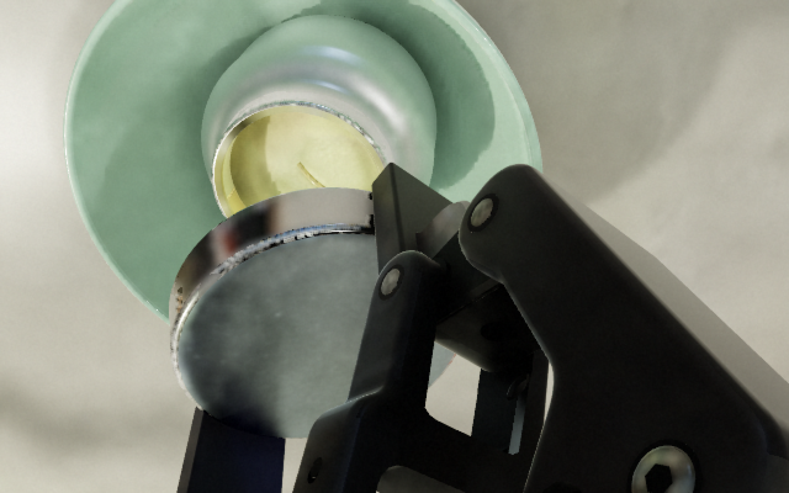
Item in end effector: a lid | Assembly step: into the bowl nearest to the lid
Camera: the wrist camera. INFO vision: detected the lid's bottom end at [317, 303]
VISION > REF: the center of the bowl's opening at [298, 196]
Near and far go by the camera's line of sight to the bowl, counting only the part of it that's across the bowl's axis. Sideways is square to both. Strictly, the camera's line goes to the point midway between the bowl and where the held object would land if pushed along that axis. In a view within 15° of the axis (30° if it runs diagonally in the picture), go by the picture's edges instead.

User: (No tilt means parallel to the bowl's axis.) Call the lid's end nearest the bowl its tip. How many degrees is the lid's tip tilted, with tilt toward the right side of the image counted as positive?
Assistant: -21°
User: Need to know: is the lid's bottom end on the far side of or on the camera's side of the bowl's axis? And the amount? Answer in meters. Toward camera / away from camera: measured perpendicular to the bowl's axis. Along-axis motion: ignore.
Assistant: 0.0155 m to the camera's side
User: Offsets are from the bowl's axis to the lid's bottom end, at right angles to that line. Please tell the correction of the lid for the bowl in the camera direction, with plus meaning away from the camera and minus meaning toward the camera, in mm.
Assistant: +15.5 mm
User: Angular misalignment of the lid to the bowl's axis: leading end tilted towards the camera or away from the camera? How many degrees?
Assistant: 0 deg
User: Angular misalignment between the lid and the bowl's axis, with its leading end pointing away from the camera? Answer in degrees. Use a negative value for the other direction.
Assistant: 0
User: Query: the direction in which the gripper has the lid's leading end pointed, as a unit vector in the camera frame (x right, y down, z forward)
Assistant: [-0.24, -0.62, 0.75]
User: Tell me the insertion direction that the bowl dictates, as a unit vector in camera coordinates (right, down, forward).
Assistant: [0.10, -0.52, 0.85]
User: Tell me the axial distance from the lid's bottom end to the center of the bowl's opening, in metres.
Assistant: 0.0679
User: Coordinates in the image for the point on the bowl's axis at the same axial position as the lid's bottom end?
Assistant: [235, 328]
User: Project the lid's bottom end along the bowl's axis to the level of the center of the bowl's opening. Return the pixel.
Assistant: [360, 174]
